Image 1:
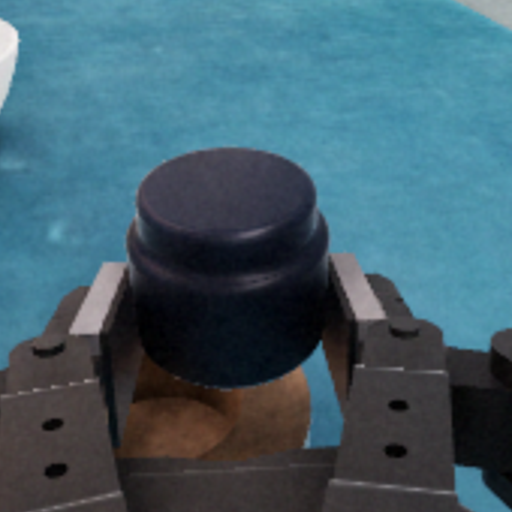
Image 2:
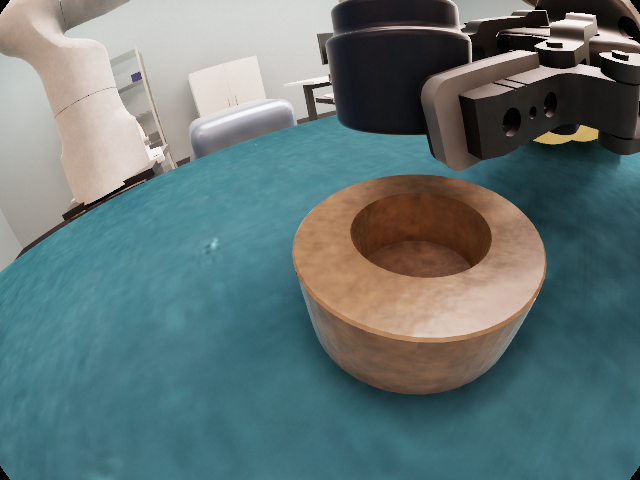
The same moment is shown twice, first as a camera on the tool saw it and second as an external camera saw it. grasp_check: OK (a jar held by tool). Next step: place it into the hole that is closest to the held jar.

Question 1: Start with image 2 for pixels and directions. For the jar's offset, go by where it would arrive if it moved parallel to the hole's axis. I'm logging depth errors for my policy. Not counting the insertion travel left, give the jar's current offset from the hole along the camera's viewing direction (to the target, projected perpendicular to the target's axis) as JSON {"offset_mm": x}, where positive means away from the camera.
{"offset_mm": 18.0}

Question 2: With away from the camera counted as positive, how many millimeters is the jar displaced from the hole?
18.0 mm

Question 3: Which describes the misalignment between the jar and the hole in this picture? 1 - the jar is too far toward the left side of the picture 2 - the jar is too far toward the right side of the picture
1
